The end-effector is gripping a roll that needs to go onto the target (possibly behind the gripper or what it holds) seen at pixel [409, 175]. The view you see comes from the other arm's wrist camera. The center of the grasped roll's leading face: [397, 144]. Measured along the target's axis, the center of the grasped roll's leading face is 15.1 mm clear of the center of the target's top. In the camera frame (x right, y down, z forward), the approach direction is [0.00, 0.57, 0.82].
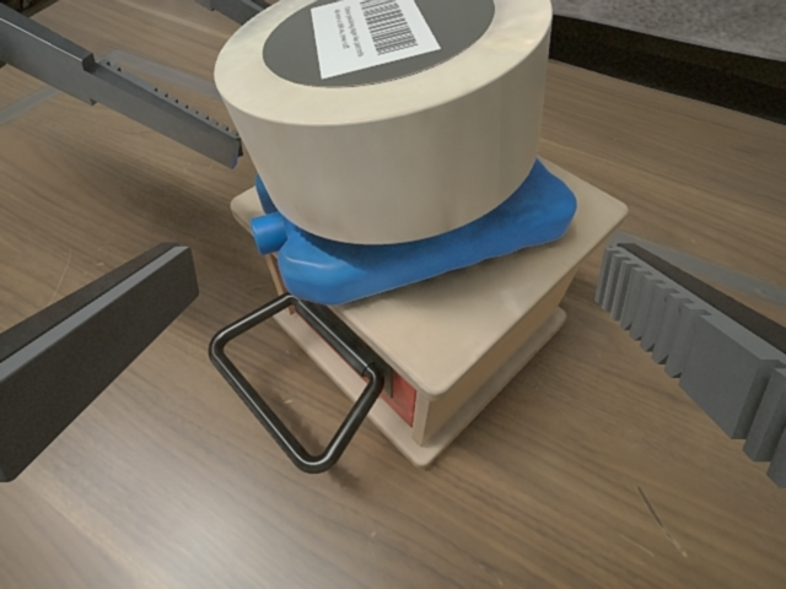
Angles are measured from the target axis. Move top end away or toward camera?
toward
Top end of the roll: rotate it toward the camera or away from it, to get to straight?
Toward
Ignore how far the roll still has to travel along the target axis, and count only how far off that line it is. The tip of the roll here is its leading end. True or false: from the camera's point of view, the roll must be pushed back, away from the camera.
False
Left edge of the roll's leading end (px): [266, 161]
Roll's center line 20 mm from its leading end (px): [389, 101]
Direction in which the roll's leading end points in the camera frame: [0.16, 0.60, 0.78]
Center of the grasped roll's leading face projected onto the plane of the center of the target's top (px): [396, 172]
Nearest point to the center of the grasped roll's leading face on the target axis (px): [410, 147]
